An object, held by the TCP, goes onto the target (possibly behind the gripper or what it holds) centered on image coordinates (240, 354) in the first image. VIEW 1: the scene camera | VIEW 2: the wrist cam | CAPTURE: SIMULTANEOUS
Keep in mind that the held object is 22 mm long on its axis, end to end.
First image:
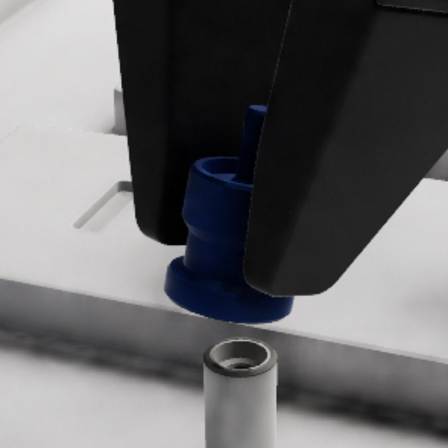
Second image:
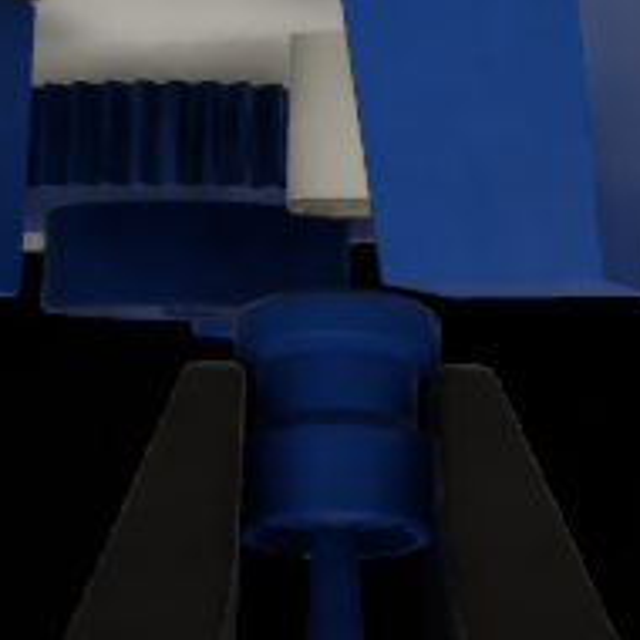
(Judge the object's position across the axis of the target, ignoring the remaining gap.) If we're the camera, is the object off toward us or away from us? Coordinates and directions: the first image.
toward us
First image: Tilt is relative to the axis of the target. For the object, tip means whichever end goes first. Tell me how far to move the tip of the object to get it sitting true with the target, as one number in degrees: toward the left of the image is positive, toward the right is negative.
-10.8°
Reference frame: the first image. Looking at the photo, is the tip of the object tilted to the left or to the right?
To the left.
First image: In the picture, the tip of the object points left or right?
left
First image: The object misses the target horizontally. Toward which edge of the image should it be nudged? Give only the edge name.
right
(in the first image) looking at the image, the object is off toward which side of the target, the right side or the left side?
the left side
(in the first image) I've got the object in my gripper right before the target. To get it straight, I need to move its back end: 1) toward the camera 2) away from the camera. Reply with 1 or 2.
1
